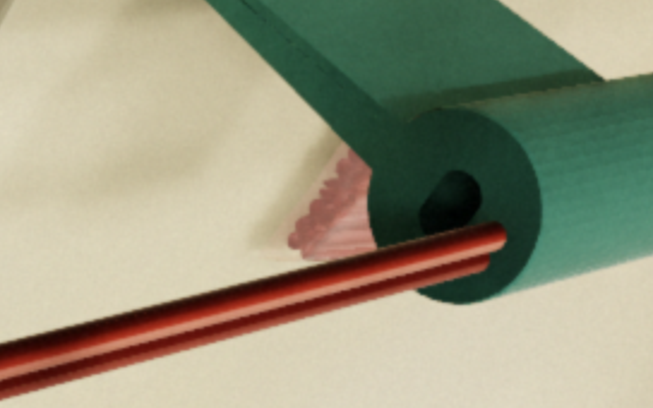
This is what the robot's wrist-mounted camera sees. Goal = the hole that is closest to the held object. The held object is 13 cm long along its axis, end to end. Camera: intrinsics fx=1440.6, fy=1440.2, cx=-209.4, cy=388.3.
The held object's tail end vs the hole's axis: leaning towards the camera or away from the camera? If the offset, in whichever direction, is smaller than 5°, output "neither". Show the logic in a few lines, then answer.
Leading end at [484, 246]
50 mm back along its center line: [69, 354]
If it were straight, that would be at [90, 341]
The difference has a component of 23.8 px away from the camera
At about 8.02 px/mm, that's 23.8 / 8.02 = 3.0 mm
Its tail end leans asin(3.0 / 50) = 3° that way, so its leading end points towards the camera
Answer: neither

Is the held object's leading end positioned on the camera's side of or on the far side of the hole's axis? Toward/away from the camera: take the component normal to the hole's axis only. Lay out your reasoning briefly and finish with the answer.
Leading end at [484, 246], hole at [449, 207]
Gap along the axis ≈ 1.8 mm
Pushed straight in, it lands at [496, 243]
Its miss has a component of 37.9 px towards the camera
Scale that way ≈ 9.16 px/mm
Offset = 37.9 / 9.16 = 4.1 mm
Answer: camera's side

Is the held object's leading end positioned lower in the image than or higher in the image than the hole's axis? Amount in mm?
lower, 4.5 mm

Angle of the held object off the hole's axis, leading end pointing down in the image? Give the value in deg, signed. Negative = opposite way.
-1

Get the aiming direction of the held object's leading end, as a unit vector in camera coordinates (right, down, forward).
[0.88, -0.22, 0.42]

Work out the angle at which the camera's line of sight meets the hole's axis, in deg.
37°
